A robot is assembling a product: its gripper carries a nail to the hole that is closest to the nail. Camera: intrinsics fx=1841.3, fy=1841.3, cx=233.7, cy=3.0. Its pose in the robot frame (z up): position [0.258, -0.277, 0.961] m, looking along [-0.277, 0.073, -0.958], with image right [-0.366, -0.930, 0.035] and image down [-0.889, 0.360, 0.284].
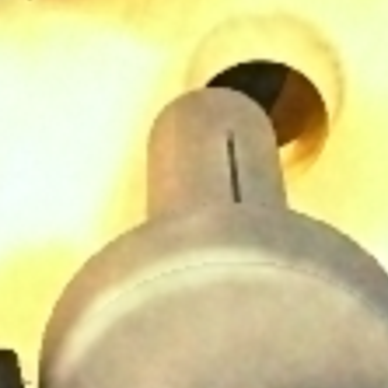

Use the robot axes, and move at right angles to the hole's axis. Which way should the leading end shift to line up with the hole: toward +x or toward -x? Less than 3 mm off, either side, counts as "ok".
ok

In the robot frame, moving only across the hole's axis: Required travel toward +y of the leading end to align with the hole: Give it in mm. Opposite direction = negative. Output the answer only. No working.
-5.3

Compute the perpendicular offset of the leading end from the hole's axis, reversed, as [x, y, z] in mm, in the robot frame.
[-1.2, -5.3, 0.0]

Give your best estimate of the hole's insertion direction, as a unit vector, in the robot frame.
[0.00, 0.00, -1.00]

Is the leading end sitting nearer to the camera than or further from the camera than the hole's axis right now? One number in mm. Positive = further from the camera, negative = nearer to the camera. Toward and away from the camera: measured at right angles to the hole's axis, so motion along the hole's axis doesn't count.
0.3

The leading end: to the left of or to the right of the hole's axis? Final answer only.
Left

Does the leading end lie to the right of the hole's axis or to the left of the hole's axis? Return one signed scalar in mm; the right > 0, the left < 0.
-5.4

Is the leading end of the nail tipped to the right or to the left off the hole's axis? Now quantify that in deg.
0 degrees

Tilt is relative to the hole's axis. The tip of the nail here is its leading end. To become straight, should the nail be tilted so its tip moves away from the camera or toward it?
It should be tilted so its tip moves away from the camera.

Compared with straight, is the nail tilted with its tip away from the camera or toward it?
It's tilted with its tip toward the camera.
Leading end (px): (211, 144)
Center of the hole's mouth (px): (259, 126)
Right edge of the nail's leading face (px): (275, 137)
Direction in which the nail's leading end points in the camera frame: [-0.05, -0.36, 0.93]
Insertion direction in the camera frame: [-0.03, -0.28, 0.96]
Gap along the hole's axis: 3.3 mm
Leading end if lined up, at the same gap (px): (260, 136)
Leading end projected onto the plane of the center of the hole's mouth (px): (210, 133)
